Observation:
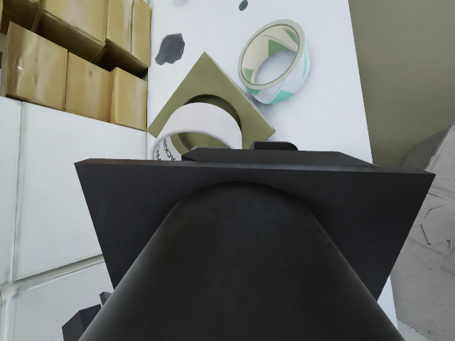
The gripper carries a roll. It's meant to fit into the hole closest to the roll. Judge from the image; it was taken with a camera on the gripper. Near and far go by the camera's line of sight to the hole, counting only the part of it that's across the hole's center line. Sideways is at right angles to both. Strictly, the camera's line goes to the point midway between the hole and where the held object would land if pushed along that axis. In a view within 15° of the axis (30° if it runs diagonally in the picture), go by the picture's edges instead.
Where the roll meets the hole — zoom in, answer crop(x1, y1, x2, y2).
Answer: crop(130, 50, 270, 190)
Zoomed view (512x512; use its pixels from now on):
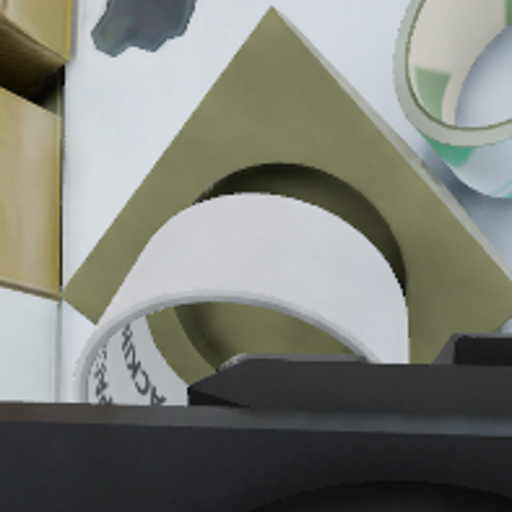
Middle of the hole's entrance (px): [287, 293]
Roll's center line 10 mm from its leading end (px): [266, 348]
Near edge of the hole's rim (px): [343, 180]
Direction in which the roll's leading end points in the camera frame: [0.05, -0.71, 0.70]
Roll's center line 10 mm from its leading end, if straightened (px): [265, 341]
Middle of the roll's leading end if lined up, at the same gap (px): [271, 326]
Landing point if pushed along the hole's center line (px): [288, 295]
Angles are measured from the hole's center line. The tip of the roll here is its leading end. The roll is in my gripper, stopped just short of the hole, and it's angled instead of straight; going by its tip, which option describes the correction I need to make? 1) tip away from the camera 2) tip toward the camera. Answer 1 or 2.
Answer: 1
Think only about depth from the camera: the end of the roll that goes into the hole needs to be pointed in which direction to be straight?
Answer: Away from the camera
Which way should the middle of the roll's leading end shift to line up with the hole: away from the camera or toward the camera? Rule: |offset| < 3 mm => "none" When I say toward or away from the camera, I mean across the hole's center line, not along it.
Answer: none
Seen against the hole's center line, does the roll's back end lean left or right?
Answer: Right
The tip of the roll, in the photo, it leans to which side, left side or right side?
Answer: left
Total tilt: 14.2°
